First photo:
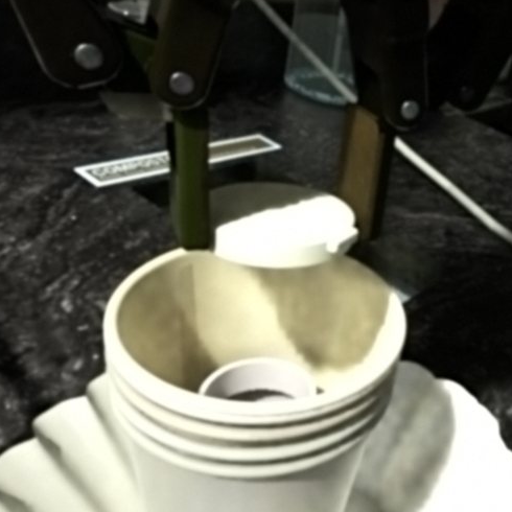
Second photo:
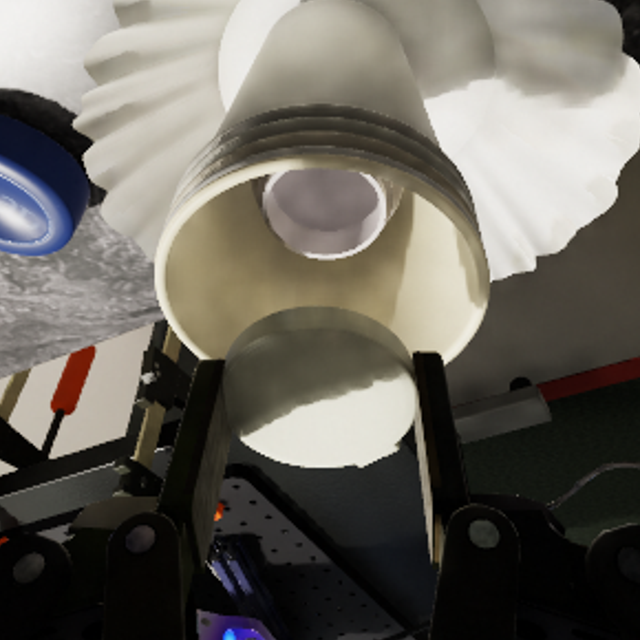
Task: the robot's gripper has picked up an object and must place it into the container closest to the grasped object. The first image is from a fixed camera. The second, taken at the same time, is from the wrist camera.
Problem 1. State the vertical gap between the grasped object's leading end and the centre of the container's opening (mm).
26
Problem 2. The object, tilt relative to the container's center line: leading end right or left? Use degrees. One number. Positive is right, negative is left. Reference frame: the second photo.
0
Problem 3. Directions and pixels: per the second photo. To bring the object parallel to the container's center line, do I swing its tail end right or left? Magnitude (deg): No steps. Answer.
0°
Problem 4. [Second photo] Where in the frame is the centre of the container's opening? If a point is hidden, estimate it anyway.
(319, 296)
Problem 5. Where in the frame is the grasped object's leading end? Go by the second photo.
(318, 378)
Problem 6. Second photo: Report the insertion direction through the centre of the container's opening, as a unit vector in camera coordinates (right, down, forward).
[0.05, -0.61, 0.79]
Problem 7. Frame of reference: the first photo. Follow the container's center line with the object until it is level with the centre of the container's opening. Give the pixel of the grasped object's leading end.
(268, 307)
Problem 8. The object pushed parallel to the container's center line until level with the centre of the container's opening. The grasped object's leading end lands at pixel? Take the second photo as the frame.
(321, 295)
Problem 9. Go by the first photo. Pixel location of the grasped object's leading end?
(275, 233)
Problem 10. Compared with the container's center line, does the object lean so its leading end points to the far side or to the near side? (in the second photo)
far side
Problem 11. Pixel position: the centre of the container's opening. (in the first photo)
(266, 308)
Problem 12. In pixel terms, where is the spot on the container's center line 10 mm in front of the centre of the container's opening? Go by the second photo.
(318, 325)
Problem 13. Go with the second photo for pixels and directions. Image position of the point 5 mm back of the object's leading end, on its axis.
(318, 395)
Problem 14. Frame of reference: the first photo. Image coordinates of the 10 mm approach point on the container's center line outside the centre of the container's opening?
(269, 281)
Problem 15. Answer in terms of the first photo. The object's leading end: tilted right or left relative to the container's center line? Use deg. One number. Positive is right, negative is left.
+1
